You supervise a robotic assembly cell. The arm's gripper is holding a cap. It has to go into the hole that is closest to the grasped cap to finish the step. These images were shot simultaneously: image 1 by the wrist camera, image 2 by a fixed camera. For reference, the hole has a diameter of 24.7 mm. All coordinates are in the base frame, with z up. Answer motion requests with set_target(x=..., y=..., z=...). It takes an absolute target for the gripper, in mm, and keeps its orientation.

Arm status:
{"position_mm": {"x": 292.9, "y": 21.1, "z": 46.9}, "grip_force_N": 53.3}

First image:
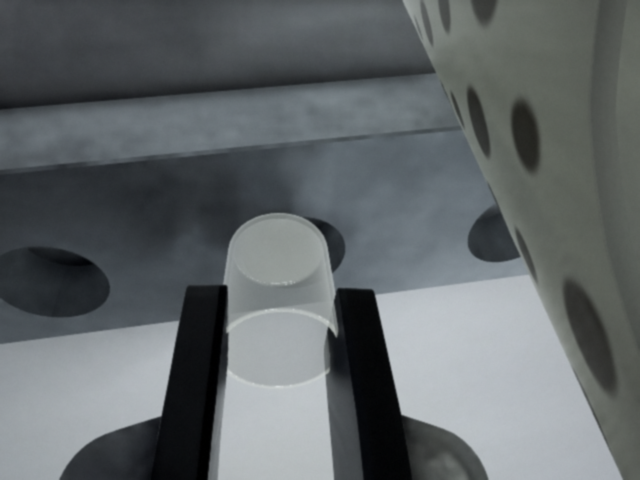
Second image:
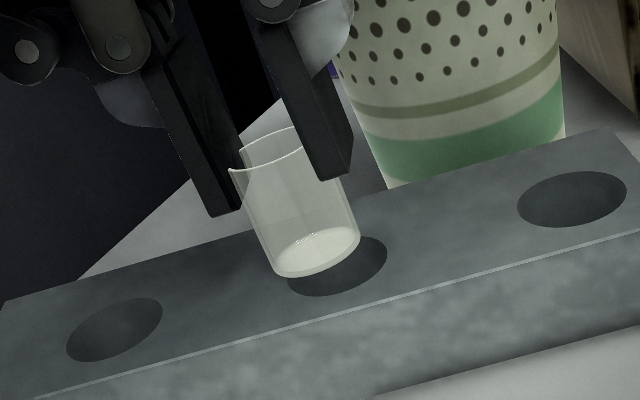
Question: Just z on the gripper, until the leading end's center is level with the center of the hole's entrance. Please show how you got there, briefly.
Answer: Now at {"x": 292.9, "y": 21.1, "z": 46.9}
Move by {"x": 0.0, "y": 0.0, "z": -2.0}
x: 292.9 + 0.0 = 292.9
y: 21.1 + 0.0 = 21.1
z: 46.9 - 2.0 = 44.9
=> set_target(x=292.9, y=21.1, z=44.9)
